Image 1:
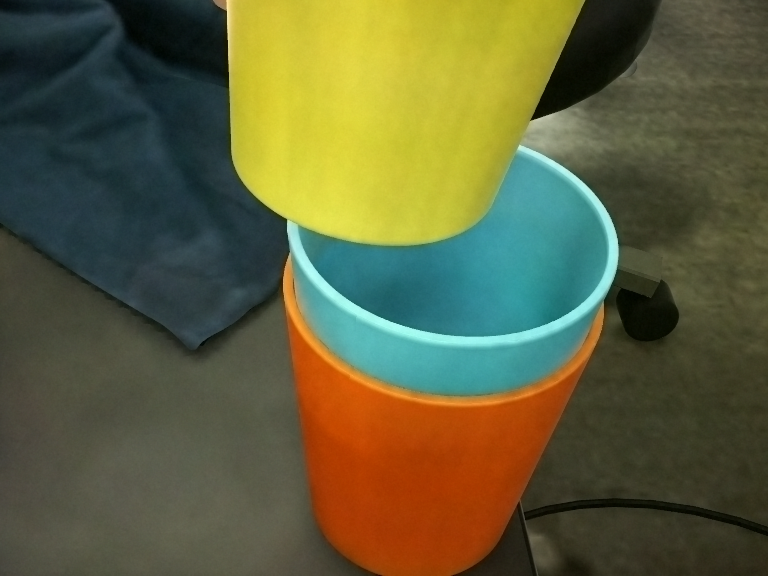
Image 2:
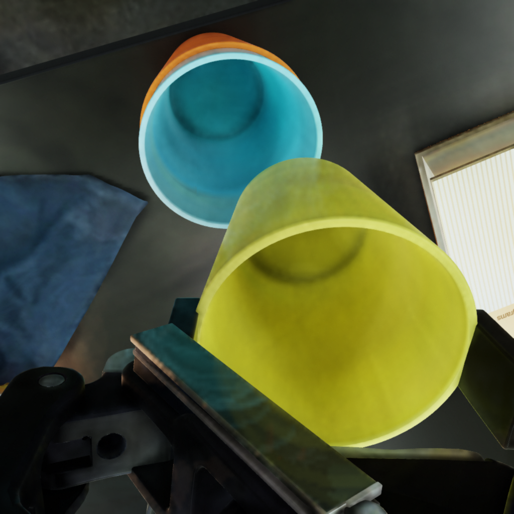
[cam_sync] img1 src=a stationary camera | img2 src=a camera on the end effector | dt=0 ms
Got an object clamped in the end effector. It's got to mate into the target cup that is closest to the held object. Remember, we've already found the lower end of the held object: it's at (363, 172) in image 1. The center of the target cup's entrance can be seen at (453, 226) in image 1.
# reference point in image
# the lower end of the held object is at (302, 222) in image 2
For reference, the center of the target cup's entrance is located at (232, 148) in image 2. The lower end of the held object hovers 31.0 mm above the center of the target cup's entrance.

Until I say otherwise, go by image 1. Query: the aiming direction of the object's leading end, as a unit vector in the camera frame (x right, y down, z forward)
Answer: [-0.18, 0.79, 0.59]

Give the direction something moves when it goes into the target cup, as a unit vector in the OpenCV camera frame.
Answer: [-0.09, 0.74, 0.67]

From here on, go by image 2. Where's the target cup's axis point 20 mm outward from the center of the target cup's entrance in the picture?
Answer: (238, 167)

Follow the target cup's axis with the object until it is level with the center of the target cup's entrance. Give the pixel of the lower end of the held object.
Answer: (287, 189)

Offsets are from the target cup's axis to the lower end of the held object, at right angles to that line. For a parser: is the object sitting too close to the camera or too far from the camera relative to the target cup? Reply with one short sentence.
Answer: It is too far from the camera.

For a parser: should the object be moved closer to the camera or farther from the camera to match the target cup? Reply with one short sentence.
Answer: It should be moved closer to the camera.

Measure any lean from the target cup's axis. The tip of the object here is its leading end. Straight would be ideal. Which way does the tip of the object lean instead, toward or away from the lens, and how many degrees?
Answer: Away from the lens, 6°

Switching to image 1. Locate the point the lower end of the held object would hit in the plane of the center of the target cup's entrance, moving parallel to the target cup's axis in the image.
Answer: (352, 281)

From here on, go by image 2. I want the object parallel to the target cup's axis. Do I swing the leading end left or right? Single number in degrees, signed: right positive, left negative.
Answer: -5

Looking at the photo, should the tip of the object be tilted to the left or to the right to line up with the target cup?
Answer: To the left.

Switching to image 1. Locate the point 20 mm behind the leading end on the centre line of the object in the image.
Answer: (380, 88)
